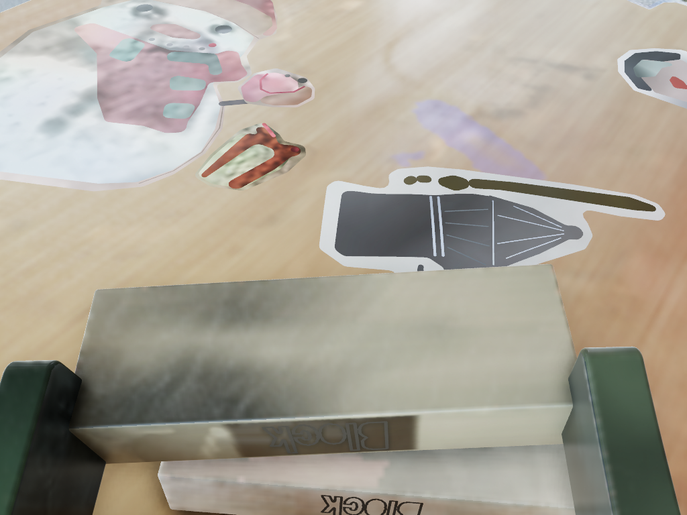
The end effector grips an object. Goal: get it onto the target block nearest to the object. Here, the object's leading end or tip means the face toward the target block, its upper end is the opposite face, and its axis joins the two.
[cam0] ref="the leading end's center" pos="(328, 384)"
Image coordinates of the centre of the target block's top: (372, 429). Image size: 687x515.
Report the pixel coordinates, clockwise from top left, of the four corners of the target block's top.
(187, 357), (565, 387), (589, 512), (154, 477)

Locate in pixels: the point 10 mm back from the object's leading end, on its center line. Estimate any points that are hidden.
(322, 356)

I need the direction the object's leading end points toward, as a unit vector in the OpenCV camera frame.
[0.07, 0.60, 0.80]

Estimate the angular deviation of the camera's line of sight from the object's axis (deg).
27 deg

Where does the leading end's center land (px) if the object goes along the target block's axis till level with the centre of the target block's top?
(327, 428)

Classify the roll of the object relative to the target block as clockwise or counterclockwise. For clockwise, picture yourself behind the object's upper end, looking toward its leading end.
counterclockwise

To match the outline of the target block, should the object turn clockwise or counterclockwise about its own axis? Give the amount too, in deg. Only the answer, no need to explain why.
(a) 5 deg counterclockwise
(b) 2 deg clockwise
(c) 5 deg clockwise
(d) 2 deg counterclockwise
c

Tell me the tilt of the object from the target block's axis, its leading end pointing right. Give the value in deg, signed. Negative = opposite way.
5

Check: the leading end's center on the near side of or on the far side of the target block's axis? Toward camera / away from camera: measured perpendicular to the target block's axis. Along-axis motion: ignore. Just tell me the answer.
near side

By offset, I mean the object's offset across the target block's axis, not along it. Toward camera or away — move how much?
0.7 mm away from the camera.

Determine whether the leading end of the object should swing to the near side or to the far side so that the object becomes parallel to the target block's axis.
near side

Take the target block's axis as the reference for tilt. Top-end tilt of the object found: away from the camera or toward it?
The top end is tilted 7° toward the camera.

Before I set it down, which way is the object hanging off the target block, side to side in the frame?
Left

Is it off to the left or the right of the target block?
left
